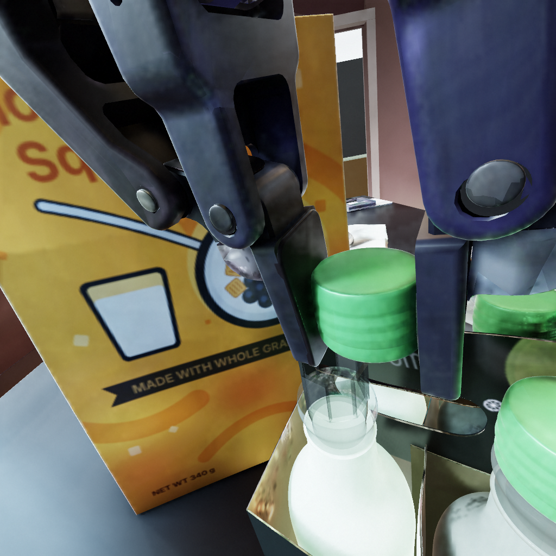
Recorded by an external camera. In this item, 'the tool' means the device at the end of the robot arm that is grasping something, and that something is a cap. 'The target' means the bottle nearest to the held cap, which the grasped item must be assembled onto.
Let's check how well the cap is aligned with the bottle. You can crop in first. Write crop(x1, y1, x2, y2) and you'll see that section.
crop(290, 180, 550, 440)
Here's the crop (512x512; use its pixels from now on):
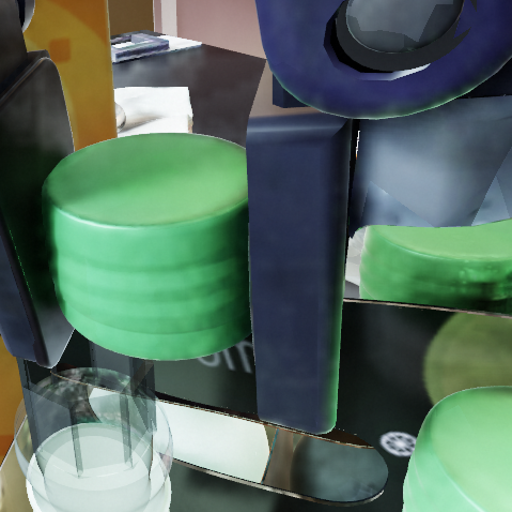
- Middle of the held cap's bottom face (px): (156, 291)
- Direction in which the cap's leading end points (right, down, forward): [0.22, 0.88, 0.43]
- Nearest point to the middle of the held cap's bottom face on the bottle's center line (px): (71, 273)
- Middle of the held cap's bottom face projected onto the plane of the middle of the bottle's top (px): (160, 381)
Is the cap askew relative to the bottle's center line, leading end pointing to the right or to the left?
Right
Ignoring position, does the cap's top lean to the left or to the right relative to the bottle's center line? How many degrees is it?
Left, 2°
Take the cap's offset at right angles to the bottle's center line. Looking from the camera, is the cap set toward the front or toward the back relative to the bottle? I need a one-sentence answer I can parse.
It is set toward the front.
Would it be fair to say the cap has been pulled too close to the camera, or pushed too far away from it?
pulled
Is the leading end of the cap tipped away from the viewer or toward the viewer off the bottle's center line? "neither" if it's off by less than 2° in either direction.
Away
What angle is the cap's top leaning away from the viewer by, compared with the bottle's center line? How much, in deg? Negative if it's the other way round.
-4
